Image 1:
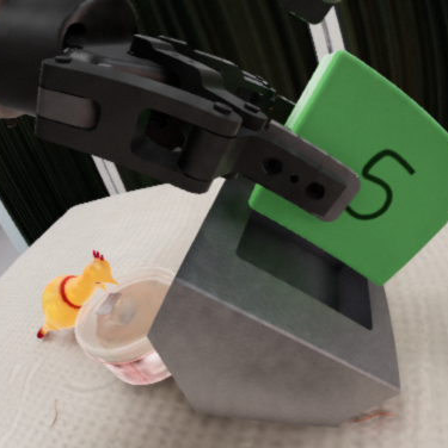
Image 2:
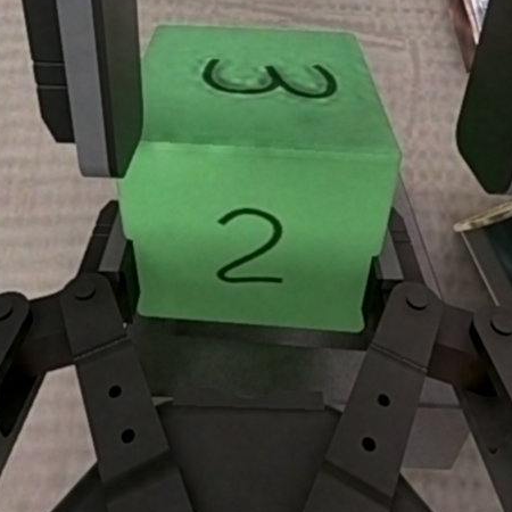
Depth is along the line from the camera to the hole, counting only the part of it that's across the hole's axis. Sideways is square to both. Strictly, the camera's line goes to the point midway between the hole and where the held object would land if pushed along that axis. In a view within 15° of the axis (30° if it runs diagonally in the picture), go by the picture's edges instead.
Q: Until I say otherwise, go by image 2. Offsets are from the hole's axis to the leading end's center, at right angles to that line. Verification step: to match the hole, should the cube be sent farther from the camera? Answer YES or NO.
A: YES
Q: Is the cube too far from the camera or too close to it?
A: Too close to the camera, by 6.9 mm.
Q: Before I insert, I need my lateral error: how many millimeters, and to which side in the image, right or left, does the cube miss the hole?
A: 8.2 mm, left
